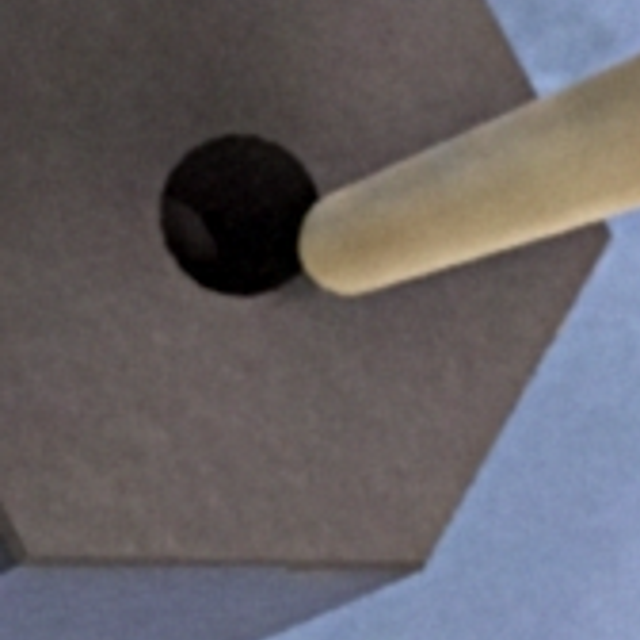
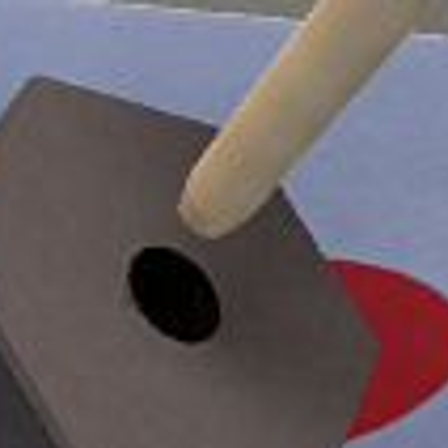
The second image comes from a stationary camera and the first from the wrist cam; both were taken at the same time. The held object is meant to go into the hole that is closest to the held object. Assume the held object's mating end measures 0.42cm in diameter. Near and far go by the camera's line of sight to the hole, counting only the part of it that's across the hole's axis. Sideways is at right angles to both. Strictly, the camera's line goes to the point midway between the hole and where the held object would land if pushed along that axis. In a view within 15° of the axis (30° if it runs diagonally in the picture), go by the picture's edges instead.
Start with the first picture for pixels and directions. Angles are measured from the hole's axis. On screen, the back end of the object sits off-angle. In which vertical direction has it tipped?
Down
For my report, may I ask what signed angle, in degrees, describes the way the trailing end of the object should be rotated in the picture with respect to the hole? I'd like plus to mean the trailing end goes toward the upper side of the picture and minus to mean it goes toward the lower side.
+3°
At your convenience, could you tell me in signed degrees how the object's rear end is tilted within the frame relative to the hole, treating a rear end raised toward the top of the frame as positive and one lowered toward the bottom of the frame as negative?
-3°
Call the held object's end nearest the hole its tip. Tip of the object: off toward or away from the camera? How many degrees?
Away, 5°
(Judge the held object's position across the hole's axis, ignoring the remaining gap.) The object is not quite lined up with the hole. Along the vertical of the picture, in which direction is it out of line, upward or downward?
Downward
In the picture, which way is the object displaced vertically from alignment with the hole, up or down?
Down
